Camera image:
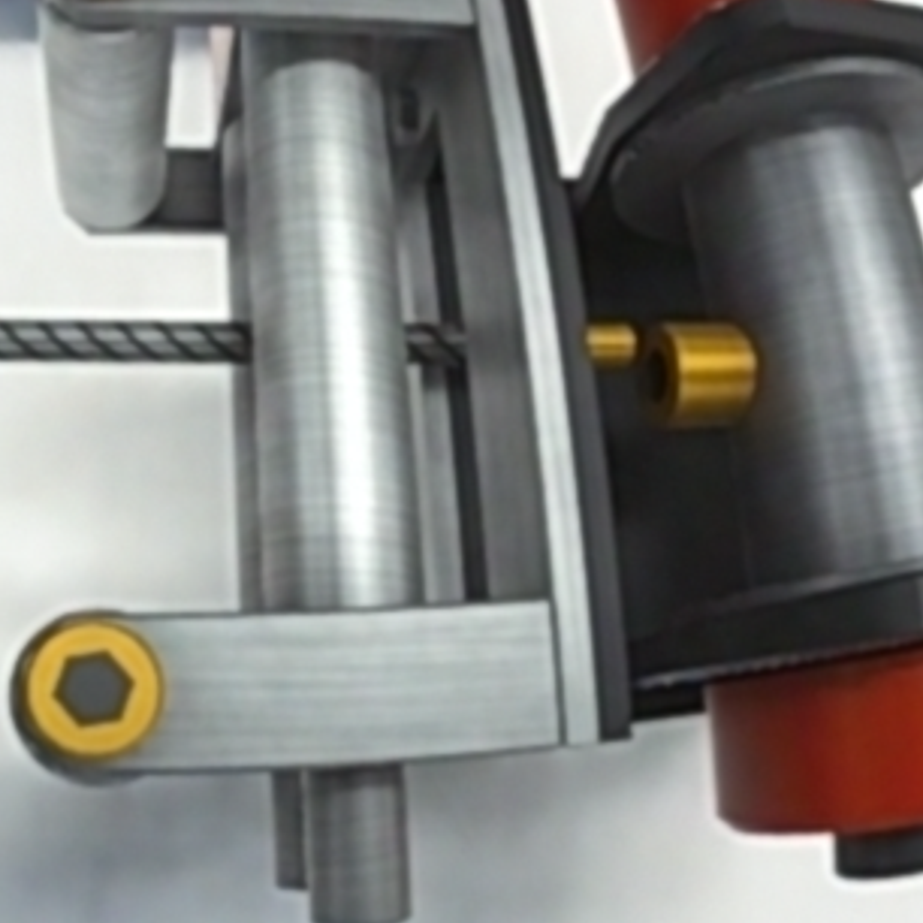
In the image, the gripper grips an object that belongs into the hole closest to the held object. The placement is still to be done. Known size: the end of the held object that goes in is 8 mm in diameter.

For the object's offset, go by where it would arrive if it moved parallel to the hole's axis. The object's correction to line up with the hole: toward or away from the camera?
Toward
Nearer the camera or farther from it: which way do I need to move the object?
Nearer the camera.
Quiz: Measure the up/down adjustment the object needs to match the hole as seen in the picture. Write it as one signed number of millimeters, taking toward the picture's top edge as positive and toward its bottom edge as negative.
-6 mm
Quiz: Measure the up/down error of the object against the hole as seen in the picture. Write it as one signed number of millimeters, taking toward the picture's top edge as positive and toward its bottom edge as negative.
+6 mm
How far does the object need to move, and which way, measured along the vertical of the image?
6 mm toward the bottom
